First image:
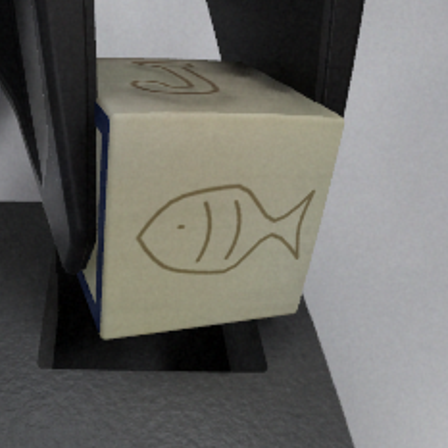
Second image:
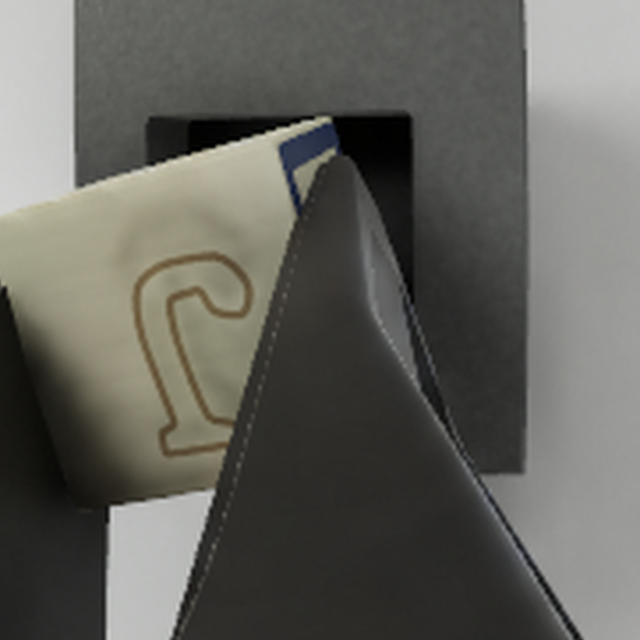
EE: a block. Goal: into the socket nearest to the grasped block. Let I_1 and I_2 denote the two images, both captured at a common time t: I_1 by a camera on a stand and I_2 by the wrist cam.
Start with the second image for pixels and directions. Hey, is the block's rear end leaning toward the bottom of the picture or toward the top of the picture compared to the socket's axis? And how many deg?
down, 5°
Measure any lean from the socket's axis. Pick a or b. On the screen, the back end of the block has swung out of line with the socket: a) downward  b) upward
a
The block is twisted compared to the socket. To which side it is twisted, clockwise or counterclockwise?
Counterclockwise
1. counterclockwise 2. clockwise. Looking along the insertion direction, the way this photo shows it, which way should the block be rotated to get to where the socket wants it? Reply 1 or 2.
2
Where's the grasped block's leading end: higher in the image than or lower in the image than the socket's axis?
lower
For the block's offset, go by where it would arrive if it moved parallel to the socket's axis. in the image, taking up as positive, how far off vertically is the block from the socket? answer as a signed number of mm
-2.5 mm
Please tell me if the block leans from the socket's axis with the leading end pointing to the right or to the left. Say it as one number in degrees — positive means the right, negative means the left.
1
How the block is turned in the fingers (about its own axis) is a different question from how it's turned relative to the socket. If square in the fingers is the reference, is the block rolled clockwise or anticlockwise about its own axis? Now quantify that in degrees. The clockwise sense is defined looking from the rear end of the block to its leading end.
anticlockwise, 2°
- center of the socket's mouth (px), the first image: (149, 294)
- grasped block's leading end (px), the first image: (170, 269)
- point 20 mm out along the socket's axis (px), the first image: (161, 177)
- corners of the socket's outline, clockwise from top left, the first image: (55, 232), (234, 239), (269, 372), (36, 368)
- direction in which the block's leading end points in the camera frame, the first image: [-0.07, 0.79, 0.60]
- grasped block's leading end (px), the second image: (246, 272)
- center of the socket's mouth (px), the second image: (277, 248)
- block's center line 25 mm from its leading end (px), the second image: (180, 328)
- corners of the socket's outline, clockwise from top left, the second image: (145, 115), (411, 110), (413, 384), (151, 377)
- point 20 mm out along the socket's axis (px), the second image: (235, 267)
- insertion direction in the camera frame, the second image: [0.19, -0.02, 0.98]
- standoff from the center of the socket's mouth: 2.9 mm
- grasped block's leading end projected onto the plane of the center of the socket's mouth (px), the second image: (251, 269)
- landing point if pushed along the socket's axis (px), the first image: (168, 284)
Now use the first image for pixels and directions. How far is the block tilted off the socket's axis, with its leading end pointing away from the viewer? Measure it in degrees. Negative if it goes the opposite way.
-5
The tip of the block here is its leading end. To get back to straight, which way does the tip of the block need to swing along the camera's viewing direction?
Away from the camera
